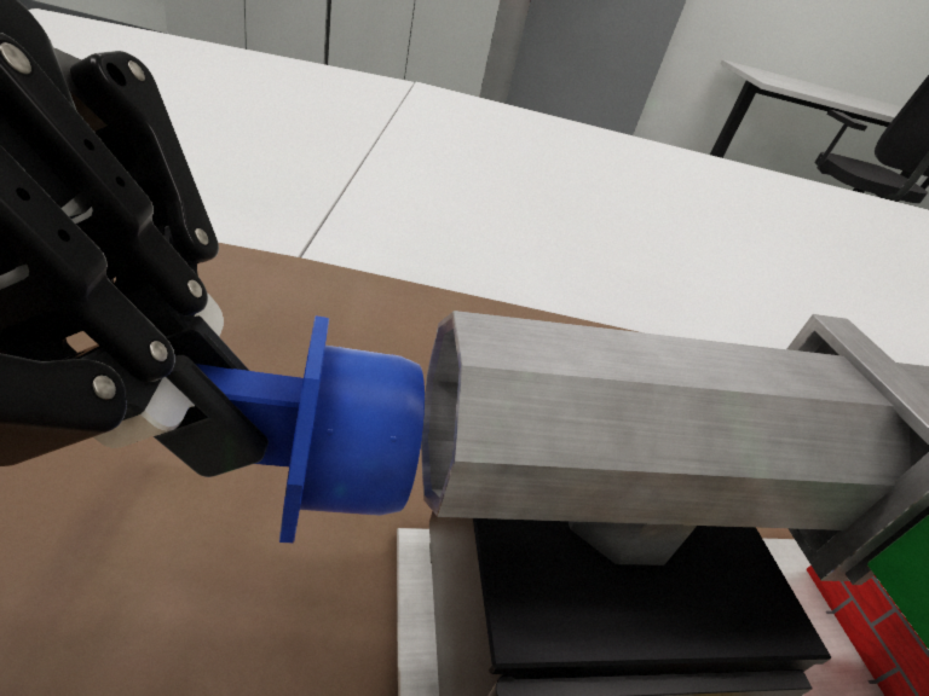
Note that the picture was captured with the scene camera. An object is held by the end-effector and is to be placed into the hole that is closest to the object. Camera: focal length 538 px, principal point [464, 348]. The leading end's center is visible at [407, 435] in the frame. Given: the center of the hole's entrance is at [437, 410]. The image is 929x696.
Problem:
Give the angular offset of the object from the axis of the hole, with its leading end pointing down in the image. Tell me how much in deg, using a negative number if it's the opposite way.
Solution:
+2.6

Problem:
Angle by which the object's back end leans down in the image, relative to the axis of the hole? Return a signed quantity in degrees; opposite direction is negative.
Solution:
-2.6

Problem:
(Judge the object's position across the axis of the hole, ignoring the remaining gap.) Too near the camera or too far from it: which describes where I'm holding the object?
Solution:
Too far from it.

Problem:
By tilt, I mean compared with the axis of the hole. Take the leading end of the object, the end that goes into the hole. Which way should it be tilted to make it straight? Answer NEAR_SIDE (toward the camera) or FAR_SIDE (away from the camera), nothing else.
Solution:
NEAR_SIDE

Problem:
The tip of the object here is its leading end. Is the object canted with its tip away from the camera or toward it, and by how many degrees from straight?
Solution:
Tip away from the camera, 2.9°
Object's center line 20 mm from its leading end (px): [342, 428]
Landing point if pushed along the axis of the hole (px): [431, 437]
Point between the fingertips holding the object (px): [242, 440]
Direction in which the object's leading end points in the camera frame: [0.96, 0.15, 0.25]
